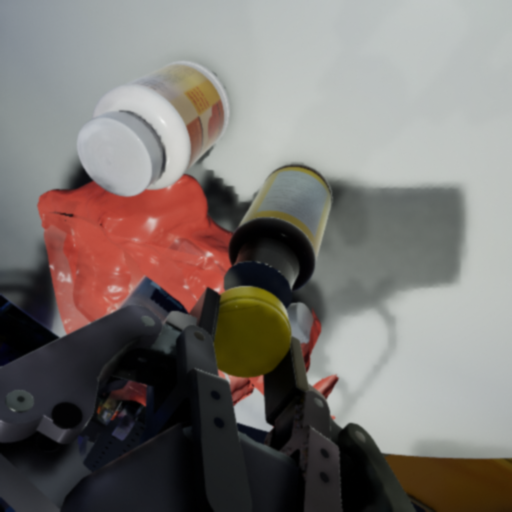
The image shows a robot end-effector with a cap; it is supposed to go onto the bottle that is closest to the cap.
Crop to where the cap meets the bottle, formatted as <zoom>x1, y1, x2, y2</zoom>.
<zoom>180, 230, 350, 400</zoom>
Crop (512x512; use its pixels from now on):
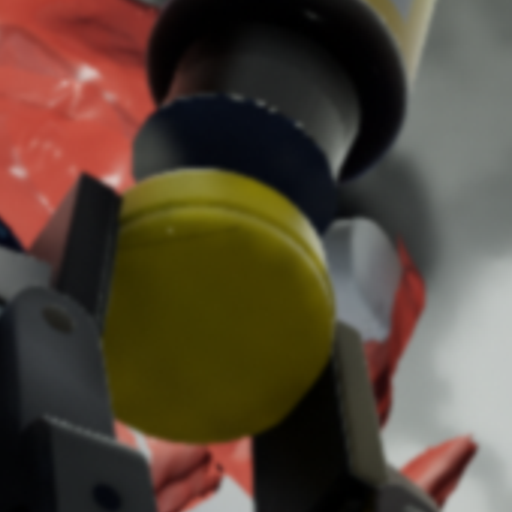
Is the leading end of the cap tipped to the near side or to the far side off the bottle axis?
far side
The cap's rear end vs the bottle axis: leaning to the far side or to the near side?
near side
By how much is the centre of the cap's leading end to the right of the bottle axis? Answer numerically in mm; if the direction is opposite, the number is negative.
2
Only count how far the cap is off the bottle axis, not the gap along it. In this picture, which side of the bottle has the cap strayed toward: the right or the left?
It has strayed toward the right.
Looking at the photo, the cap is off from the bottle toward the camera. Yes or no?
No
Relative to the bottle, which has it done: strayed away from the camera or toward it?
away
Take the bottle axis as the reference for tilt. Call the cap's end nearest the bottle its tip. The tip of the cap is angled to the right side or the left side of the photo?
It is angled to the left side.
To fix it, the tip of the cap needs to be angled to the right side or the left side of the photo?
It needs to be angled to the right side.
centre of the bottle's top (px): (232, 182)
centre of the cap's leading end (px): (200, 283)
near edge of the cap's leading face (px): (237, 173)
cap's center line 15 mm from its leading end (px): (198, 338)
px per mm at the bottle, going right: 6.0
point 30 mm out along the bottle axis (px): (176, 312)
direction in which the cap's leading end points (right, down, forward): [0.00, -0.37, 0.93]
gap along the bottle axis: 20 mm
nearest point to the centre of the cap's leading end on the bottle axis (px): (197, 263)
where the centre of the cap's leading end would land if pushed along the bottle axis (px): (234, 201)
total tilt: 21.4°
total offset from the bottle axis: 4 mm
